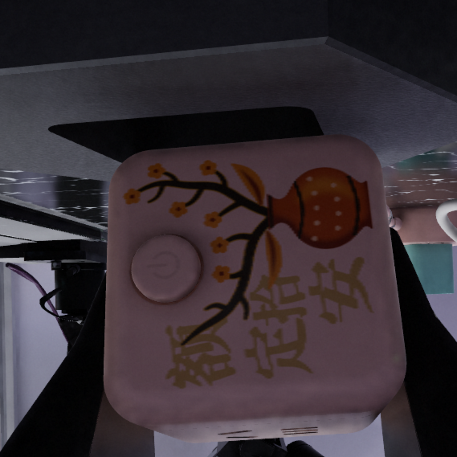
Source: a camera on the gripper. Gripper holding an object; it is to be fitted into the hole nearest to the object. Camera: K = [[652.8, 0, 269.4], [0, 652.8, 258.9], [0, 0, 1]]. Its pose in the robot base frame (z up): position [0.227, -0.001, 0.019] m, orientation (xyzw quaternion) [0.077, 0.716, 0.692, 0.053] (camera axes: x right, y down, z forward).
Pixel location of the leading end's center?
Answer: x=252, y=192
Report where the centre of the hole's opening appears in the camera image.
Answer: x=207, y=144
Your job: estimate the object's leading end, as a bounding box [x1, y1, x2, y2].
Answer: [125, 126, 357, 239]
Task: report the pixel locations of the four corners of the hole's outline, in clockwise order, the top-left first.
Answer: x=37, y=126, x=309, y=104, x=335, y=159, x=141, y=171
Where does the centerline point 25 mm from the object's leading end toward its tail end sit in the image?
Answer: x=258, y=288
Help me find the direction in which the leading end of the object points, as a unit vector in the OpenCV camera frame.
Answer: [-0.06, -0.94, 0.34]
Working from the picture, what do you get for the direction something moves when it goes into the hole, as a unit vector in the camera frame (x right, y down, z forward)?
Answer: [-0.03, -1.00, 0.04]
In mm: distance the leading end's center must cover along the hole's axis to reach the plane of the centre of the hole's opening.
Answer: 12.1 mm
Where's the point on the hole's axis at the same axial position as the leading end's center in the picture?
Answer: x=209, y=193
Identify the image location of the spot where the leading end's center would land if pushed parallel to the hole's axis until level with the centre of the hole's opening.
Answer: x=251, y=143
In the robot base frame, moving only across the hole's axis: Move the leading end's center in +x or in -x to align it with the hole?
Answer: +x
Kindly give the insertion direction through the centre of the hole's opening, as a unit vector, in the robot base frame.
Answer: [0.00, 0.00, -1.00]
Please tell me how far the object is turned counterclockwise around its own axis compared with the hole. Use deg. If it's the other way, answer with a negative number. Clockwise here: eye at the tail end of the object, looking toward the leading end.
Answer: -7
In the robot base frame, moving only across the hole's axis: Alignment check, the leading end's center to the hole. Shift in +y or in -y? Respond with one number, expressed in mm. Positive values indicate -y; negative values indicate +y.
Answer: 2.3
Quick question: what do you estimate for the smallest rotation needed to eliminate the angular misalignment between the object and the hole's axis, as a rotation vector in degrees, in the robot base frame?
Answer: [-17, 5, 0]
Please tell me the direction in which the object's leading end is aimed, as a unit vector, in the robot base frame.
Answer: [0.08, 0.29, -0.95]
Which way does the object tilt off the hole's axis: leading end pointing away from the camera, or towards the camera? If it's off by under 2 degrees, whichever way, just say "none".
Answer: Away
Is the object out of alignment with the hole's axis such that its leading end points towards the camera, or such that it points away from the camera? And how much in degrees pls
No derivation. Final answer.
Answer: 17 degrees away
